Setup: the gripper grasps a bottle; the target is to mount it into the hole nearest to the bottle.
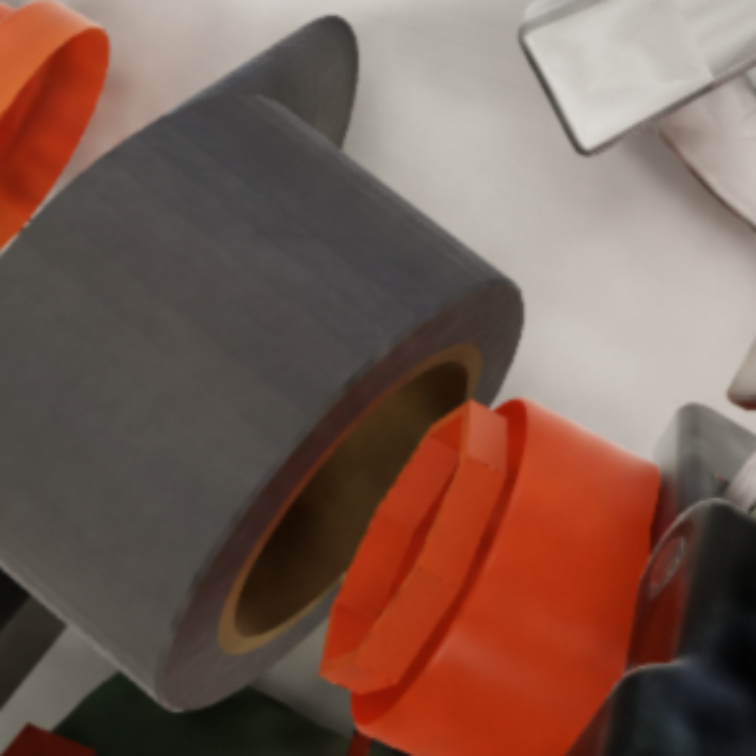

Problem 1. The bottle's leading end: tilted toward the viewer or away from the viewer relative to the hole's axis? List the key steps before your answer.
If it were straight, the bottle would be seen about 77° from end-on
It's seen about 102° from end-on
Its back end leans 102 - 77 = 25° away from the viewer, so its leading end points toward the viewer
Answer: toward
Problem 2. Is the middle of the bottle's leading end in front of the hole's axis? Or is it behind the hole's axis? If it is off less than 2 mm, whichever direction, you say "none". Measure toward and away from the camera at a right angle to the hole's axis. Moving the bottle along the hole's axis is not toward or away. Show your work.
Leading end at [394, 536], hole at [356, 499]
Gap along the axis ≈ 10.4 mm
Pushed straight in, it lands at [313, 470]
Its miss has a component of 51.5 px toward the viewer
Scale that way ≈ 2.64 px/mm
Offset = 51.5 / 2.64 = 19.5 mm
Answer: in front
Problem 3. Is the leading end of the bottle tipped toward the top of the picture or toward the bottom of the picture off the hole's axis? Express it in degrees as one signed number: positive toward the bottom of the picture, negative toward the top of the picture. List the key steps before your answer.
Leading end at [394, 536]
20 mm back along its center line: [572, 626]
If it were straight, that would be at [557, 667]
The difference has a component of 42.5 px toward the top of the picture
At about 10.53 px/mm, that's 42.5 / 10.53 = 4.0 mm
Its back end leans asin(4.0 / 20) = 12° that way, so its leading end points toward the bottom of the picture
Answer: 12
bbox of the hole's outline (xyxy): [234, 361, 468, 637]
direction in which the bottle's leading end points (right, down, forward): [-0.84, -0.47, -0.28]
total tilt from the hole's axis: 27°
